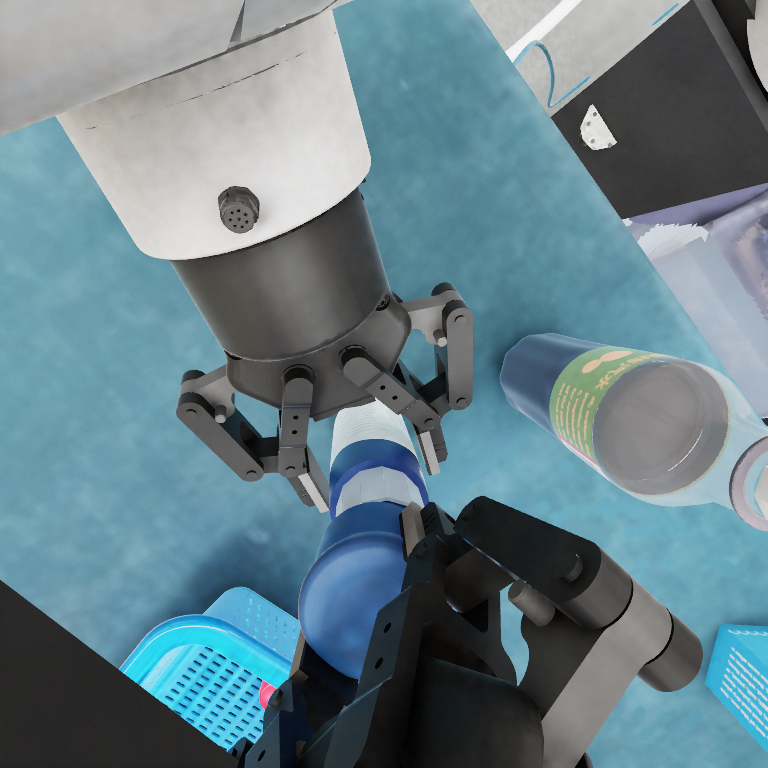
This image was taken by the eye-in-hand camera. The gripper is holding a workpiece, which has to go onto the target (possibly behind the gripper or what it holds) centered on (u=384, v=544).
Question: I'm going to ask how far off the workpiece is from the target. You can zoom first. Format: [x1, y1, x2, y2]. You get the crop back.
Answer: [270, 450, 480, 660]
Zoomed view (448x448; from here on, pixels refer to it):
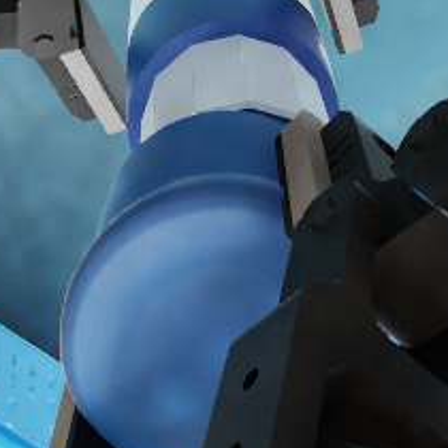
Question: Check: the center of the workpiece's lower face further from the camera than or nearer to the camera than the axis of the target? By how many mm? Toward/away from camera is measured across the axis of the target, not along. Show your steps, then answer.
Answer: Leading end at (227, 229), target at (244, 201)
Gap along the axis ≈ 3.6 mm
Pushed straight on, it lands at (226, 219)
Its miss has a component of 15.5 px further from the camera
Scale that way ≈ 4.98 px/mm
Offset = 15.5 / 4.98 = 3.1 mm
So: further, 3.1 mm
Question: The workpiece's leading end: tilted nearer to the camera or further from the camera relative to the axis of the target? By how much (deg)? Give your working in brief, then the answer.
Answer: If it were straight, the workpiece would be seen about 30° from end-on
It's seen about 27° from end-on
Its rear end leans 30 - 27 = 3° nearer to the camera, so its leading end points further from the camera
So: further, 3°
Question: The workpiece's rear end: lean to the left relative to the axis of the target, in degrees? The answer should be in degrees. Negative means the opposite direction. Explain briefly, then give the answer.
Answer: Leading end at (227, 229)
30 mm back along its center line: (225, 322)
If it were straight, that would be at (237, 330)
The difference has a component of 10.9 px to the left
At about 6.49 px/mm, that's 10.9 / 6.49 = 1.7 mm
Its rear end leans asin(1.7 / 30) = 3° that way, so its leading end points to the right
So: 3
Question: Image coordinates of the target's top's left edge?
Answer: (137, 215)
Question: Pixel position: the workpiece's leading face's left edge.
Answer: (103, 242)
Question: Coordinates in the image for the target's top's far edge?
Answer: (255, 297)
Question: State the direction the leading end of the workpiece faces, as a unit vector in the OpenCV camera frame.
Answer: [0.00, -0.14, 0.99]
